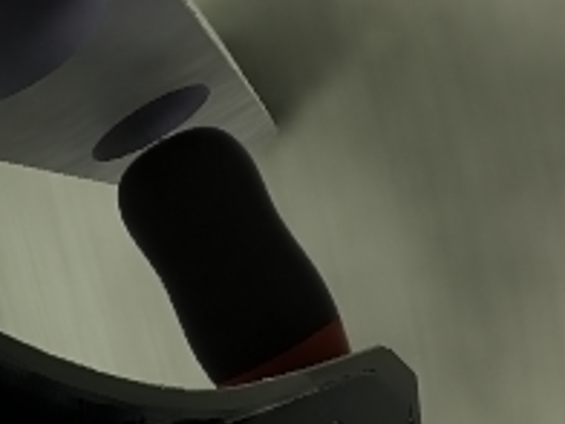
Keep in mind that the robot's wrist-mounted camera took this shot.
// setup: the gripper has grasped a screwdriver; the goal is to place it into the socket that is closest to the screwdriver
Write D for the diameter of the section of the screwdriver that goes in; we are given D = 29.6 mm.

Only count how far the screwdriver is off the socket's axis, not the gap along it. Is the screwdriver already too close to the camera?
Yes
